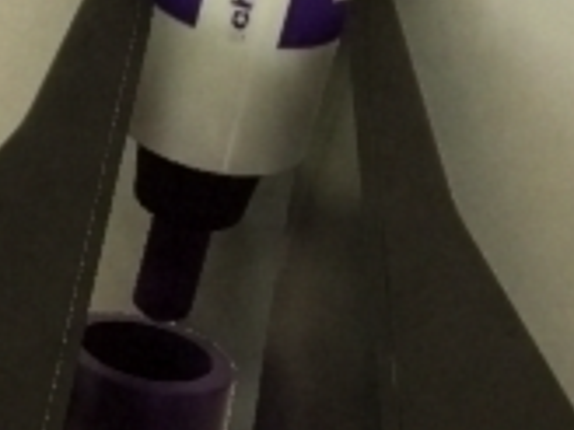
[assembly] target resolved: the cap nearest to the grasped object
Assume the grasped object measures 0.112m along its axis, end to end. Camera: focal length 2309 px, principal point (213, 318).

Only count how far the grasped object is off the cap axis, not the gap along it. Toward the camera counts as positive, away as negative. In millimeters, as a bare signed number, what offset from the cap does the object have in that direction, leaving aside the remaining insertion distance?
-3.3
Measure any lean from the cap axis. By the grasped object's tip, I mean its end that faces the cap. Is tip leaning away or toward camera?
away
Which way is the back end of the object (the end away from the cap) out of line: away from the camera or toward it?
Toward it
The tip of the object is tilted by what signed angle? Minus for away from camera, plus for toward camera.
-10°
